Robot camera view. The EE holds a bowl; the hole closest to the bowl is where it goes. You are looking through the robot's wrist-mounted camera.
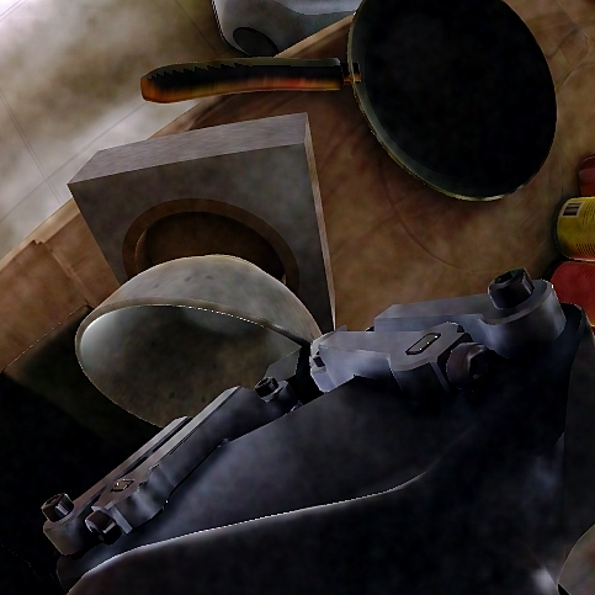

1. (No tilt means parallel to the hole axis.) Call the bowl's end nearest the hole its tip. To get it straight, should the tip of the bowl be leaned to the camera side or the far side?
Lean it 1.5° to the far side.
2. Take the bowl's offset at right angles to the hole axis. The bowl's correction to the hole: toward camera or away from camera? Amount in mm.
Away from camera, 16 mm.
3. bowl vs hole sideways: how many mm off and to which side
12 mm, right
